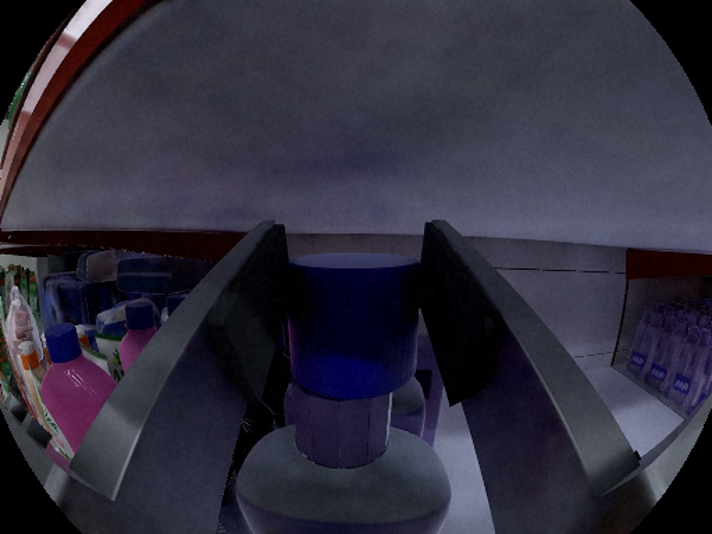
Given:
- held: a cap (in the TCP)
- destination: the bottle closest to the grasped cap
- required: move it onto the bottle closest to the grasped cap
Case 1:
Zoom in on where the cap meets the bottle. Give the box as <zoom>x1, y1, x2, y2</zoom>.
<zoom>220, 220, 480, 480</zoom>
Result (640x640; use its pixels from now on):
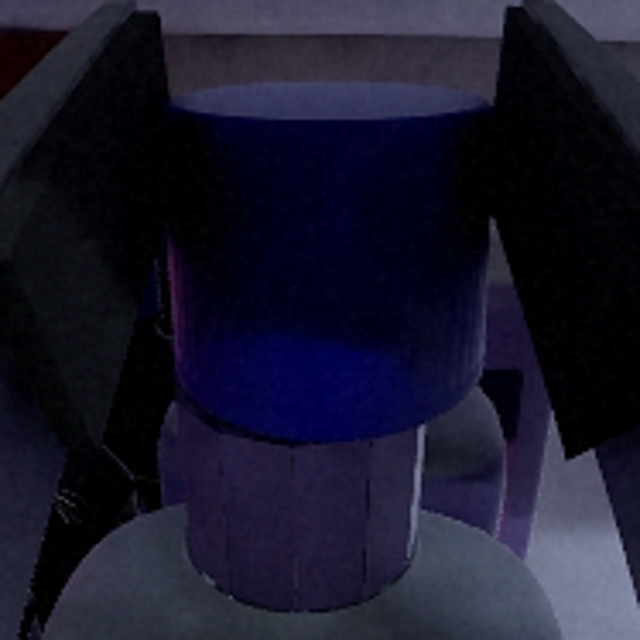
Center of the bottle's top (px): (298, 376)
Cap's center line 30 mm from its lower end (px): (328, 121)
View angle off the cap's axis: 61°
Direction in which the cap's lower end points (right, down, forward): [0.00, 0.99, 0.15]
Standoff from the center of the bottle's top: 3.2 mm
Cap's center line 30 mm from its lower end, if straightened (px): (332, 119)
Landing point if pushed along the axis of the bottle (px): (328, 374)

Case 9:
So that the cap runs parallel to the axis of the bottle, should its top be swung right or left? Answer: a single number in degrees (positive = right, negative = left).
1

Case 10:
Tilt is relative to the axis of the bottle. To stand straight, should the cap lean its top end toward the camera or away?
away

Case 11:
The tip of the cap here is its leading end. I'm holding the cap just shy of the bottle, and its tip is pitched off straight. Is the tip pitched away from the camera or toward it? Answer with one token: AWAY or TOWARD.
AWAY
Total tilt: 4°
